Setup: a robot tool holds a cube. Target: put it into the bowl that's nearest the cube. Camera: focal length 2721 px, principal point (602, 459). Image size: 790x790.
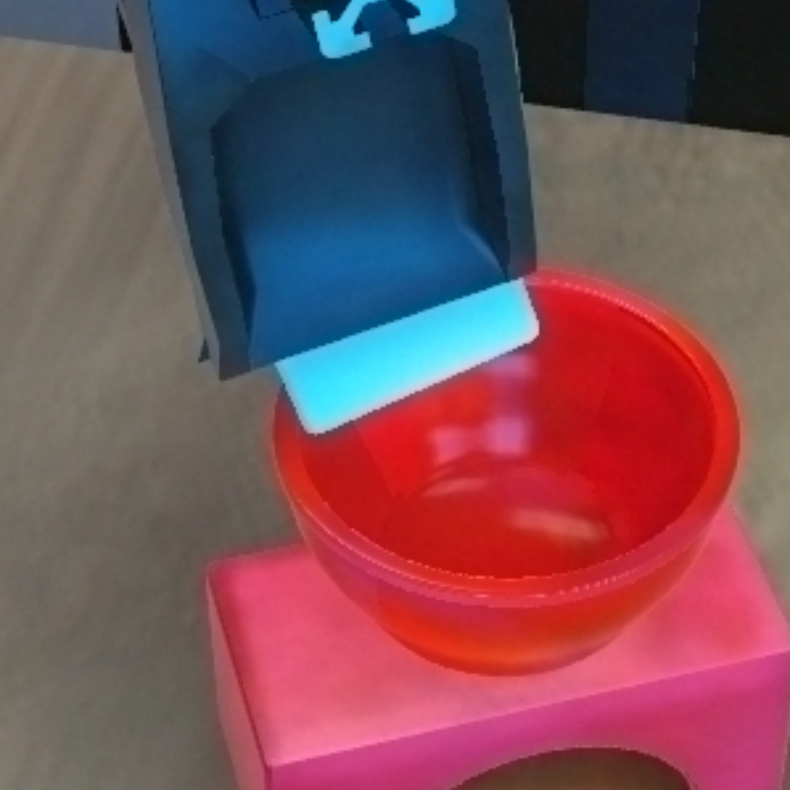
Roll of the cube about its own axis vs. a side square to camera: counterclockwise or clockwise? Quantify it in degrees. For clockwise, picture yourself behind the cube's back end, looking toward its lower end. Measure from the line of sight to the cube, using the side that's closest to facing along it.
3 degrees counterclockwise
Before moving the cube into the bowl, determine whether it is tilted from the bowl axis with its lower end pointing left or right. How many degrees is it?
19 degrees right
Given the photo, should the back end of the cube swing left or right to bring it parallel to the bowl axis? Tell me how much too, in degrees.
19 degrees right
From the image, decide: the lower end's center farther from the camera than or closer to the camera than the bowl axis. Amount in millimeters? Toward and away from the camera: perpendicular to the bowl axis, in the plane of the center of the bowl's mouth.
2.3 mm closer
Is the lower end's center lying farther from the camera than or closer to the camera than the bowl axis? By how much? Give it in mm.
2.3 mm closer
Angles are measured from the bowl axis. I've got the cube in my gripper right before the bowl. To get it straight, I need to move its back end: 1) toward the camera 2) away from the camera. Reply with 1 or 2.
1
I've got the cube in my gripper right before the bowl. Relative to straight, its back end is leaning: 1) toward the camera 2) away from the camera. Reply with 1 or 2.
2
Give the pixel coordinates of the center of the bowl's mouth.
(507, 419)
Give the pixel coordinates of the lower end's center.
(399, 334)
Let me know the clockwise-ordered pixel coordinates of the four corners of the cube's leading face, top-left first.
(262, 330), (480, 235), (545, 338), (310, 442)
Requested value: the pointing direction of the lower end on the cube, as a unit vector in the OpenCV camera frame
[0.29, 0.77, 0.56]
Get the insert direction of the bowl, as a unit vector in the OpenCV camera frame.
[-0.04, 0.70, 0.72]
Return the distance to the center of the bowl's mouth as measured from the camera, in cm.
27.4 cm
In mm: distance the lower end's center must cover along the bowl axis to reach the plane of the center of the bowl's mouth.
13.8 mm
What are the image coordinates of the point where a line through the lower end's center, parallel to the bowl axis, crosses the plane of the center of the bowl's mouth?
(400, 435)
